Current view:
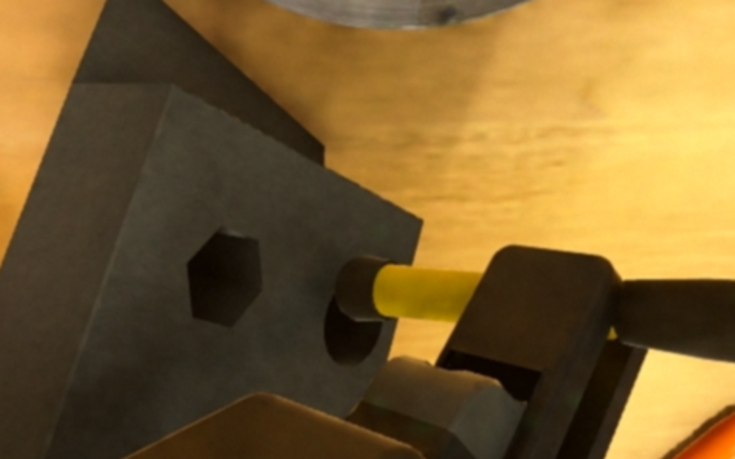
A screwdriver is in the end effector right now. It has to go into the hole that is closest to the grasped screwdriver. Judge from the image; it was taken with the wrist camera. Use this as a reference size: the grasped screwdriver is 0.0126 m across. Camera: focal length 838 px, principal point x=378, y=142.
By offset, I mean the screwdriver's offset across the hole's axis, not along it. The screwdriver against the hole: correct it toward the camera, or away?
away
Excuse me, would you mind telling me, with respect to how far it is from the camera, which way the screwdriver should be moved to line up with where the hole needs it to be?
Farther from the camera
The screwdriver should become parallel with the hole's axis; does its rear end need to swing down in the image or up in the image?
down
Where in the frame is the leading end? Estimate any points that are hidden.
x=353, y=287
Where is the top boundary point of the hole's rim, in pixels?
x=364, y=276
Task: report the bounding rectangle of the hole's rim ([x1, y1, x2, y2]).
[323, 276, 383, 367]
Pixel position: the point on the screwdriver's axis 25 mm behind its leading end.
x=460, y=296
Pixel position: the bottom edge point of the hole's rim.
x=344, y=367
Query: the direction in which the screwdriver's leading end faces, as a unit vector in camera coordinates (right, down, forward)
[-0.78, 0.04, 0.63]
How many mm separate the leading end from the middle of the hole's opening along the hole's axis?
5.2 mm
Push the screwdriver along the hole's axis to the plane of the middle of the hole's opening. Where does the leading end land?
x=333, y=283
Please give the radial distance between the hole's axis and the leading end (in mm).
11.2
